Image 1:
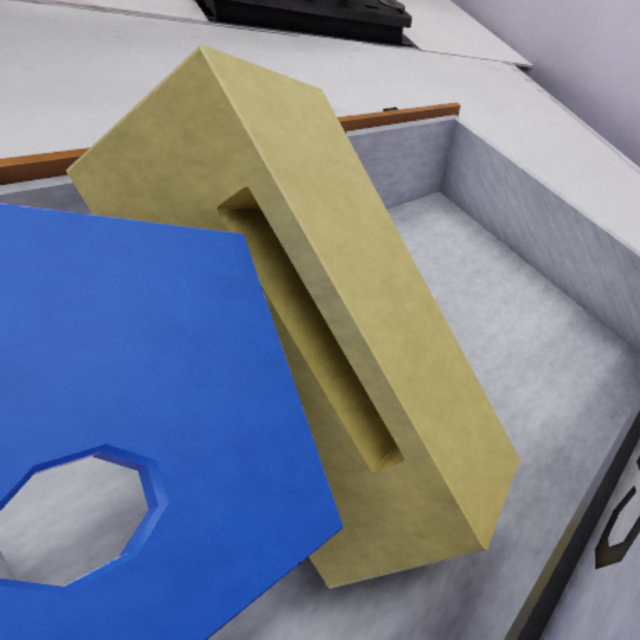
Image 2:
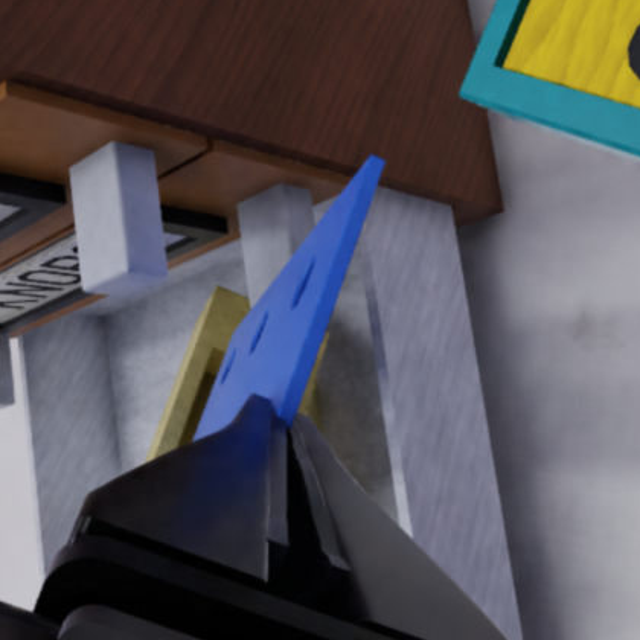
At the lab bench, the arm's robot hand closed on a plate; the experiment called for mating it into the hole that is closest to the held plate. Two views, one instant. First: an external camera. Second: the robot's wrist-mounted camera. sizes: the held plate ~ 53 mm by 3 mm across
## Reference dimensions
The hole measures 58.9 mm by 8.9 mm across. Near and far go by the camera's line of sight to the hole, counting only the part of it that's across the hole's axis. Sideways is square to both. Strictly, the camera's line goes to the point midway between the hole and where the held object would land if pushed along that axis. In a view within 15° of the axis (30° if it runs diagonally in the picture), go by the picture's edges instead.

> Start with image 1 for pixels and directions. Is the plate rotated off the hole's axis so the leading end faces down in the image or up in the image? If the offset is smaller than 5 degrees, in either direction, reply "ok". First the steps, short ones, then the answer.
Leading end at x=286, y=376
20 mm back along its center line: x=133, y=416
If it were straight, that would be at x=146, y=452
The difference has a component of 38.2 px up in the image
At about 8.49 px/mm, that's 38.2 / 8.49 = 4.5 mm
Its back end leans asin(4.5 / 20) = 13° that way, so its leading end points down in the image
=> Down
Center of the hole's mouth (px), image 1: x=313, y=337
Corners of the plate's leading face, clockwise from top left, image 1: x=233, y=240, x=244, y=233, x=345, y=527, x=331, y=531
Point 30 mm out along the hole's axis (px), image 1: x=111, y=431
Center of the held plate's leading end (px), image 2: x=209, y=408
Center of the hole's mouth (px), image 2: x=198, y=427
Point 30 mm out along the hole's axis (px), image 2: x=223, y=394
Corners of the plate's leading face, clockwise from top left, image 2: x=233, y=331, x=242, y=335, x=185, y=487, x=176, y=484
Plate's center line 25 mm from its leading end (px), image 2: x=222, y=395
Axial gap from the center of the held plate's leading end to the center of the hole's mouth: 8.3 mm
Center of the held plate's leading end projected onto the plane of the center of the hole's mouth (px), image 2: x=203, y=416
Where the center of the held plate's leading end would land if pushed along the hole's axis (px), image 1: x=322, y=356
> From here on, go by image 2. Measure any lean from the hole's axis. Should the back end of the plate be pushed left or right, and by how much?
Right, 5°
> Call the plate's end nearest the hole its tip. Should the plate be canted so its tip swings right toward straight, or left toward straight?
Left
